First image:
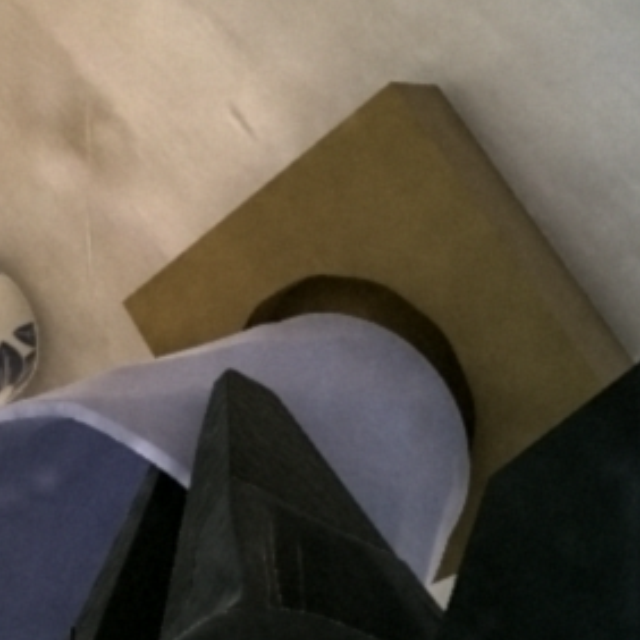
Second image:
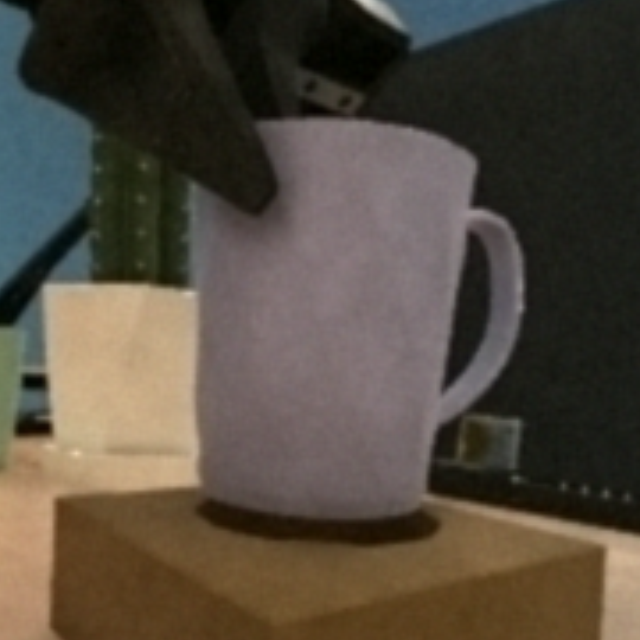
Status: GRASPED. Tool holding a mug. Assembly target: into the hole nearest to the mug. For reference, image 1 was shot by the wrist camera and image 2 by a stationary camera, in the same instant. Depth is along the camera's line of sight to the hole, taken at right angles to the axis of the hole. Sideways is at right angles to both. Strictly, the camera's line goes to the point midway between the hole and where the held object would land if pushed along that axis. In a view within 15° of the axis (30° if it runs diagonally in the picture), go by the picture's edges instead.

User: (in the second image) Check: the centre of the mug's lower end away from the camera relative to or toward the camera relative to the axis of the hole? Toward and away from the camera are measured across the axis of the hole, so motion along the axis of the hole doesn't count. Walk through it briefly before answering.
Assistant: The second image: leading end at (308,491), hole at (317,513)
The first image: leading end at (344,437), hole at (343,404)
Let g be the gap along the axis, d the offset away from the second image's camera, and s the offset to the right in the second image
s ≈ -3.0 mm
In the second image it looks 6.6 mm out along the axis: 0.98 g + 0.21 d = 6.6
In the first image it looks 6.9 mm across the axis (down is positive): 0.67 d - 0.75 s = 6.9
Solving: g = 5.2 mm, d = 6.9 mm
Final answer: Away
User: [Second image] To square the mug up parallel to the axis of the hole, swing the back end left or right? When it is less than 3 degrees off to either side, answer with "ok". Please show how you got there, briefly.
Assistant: Leading end at (308,491)
50 mm back along its center line: (320,331)
If it were straight, that would be at (316,331)
The difference has a component of 3.5 px right
At about 3.22 px/mm, that's 3.5 / 3.22 = 1.1 mm
Its back end leans asin(1.1 / 50) = 1° that way, so its leading end points left
Final answer: ok
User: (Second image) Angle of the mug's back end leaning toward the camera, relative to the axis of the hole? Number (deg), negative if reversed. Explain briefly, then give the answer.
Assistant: If it were straight, the mug would be seen about 79° from end-on
It's seen about 79° from end-on
Its back end leans 79 - 79 = 0°
Final answer: 0
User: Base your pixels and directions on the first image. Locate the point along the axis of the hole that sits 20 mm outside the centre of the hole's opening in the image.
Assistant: (311,430)
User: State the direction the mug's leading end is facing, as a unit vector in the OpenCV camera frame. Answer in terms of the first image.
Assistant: [0.49, -0.12, 0.86]
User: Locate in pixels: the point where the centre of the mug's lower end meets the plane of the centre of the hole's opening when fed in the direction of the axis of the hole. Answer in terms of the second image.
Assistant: (307,507)
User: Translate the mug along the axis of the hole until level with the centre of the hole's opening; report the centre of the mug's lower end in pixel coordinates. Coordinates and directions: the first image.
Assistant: (351,430)
